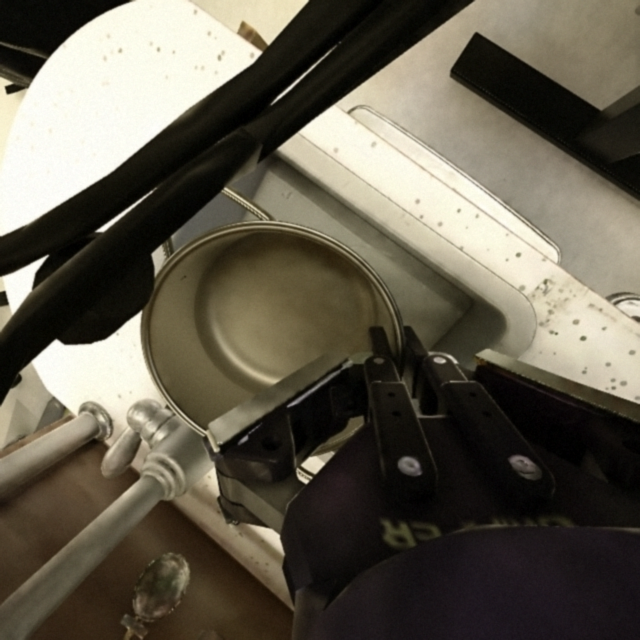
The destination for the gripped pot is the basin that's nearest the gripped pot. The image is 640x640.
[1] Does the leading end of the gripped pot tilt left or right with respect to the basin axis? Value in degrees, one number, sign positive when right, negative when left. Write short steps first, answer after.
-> Leading end at (289, 315)
50 mm back along its center line: (275, 348)
If it were straight, that would be at (252, 339)
The difference has a component of 21.3 px right
At about 1.72 px/mm, that's 21.3 / 1.72 = 12.4 mm
Its rear end leans asin(12.4 / 50) = 14° that way, so its leading end points left
=> -14

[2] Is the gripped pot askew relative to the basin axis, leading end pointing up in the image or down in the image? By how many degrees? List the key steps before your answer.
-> Leading end at (289, 315)
50 mm back along its center line: (275, 348)
If it were straight, that would be at (252, 339)
The difference has a component of 7.8 px down in the image
At about 1.79 px/mm, that's 7.8 / 1.79 = 4.4 mm
Its rear end leans asin(4.4 / 50) = 5° that way, so its leading end points up in the image
=> 5° up

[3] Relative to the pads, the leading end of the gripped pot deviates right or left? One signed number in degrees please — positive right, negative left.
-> 1

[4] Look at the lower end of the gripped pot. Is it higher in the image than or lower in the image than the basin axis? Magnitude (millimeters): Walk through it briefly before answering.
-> Leading end at (289, 315), basin at (298, 310)
Gap along the axis ≈ 13.8 mm
Pushed straight in, it lands at (296, 310)
Its miss has a component of 0.4 px down in the image
Scale that way ≈ 1.36 px/mm
Offset = 0.4 / 1.36 = 0.3 mm
=> 0.3 mm lower
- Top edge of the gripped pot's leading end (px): (285, 236)
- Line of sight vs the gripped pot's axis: 22°
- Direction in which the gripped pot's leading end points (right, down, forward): [0.06, -0.36, 0.93]
